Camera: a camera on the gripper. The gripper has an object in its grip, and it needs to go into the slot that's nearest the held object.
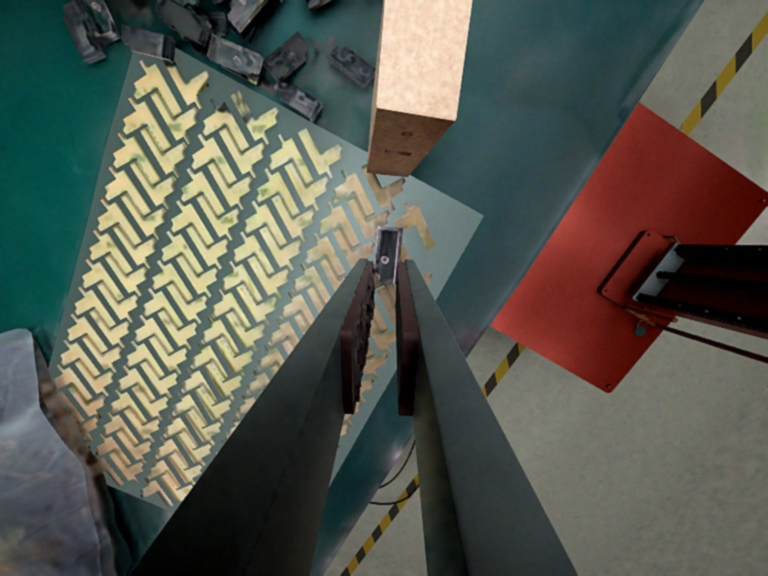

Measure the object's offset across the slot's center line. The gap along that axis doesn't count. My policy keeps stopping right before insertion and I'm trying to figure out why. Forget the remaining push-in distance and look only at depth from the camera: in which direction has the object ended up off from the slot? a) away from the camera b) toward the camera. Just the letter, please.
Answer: b
